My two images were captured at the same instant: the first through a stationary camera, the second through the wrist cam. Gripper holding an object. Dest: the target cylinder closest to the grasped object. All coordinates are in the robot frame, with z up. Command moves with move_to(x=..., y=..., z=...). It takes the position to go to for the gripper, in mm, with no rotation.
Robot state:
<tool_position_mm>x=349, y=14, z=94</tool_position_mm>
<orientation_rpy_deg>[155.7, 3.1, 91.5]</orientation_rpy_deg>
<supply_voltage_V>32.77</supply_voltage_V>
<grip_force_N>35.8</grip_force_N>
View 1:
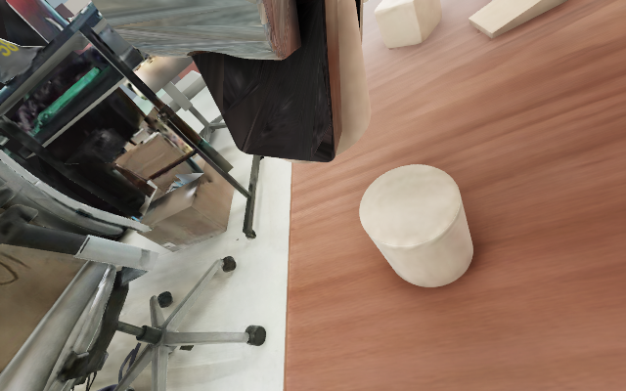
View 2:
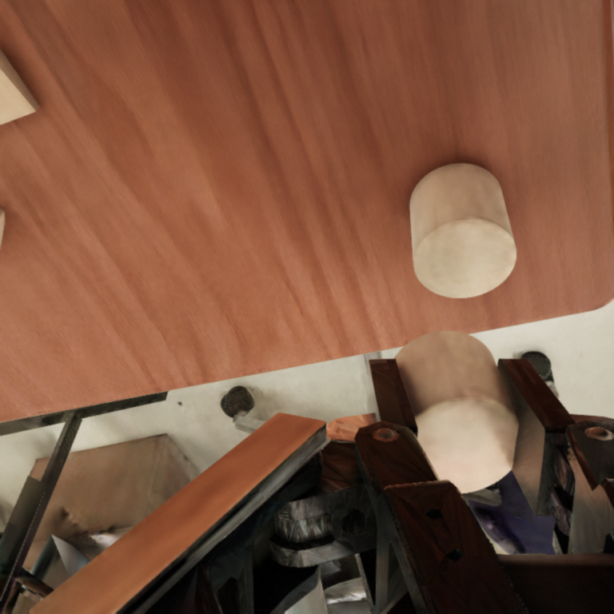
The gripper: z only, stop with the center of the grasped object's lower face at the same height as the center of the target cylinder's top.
move_to(x=349, y=14, z=65)
